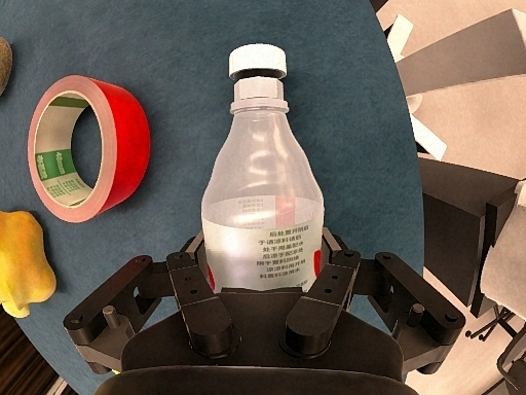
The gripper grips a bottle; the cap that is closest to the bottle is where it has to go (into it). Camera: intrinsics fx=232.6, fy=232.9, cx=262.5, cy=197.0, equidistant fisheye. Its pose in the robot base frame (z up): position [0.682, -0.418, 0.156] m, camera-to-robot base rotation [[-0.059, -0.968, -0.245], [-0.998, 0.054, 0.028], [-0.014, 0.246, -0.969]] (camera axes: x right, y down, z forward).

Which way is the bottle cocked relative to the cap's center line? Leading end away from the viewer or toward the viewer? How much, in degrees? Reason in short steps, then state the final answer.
If it were straight, the bottle would be seen about 76° from end-on
It's seen about 74° from end-on
Its tail end leans 76 - 74 = 2° toward the viewer, so its leading end points away from the viewer
Final answer: Away, 2°
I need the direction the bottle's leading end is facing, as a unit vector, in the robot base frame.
[1.00, -0.03, -0.04]
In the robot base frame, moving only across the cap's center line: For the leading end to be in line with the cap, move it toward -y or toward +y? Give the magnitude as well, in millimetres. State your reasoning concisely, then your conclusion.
Move to the right ≈ -0.1 mm, along [-0.03, -1.00, -0.03]
Move away from the viewer ≈ 2.9 mm, along [0.00, 0.03, -1.00]
y: -0.1 × -1.0 + 2.9 × 0.03 = 0.2 mm
Final answer: +y, 0.2 mm
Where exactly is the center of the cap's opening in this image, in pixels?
(258, 75)
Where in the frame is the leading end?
(258, 83)
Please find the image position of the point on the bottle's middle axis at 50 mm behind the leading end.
(261, 173)
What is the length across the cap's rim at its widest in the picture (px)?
50 px
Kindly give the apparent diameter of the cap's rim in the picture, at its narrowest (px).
13 px
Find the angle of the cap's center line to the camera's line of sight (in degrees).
74°
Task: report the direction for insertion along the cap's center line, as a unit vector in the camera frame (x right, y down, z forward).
[-0.03, -0.97, -0.25]
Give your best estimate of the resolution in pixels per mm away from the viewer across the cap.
0.5
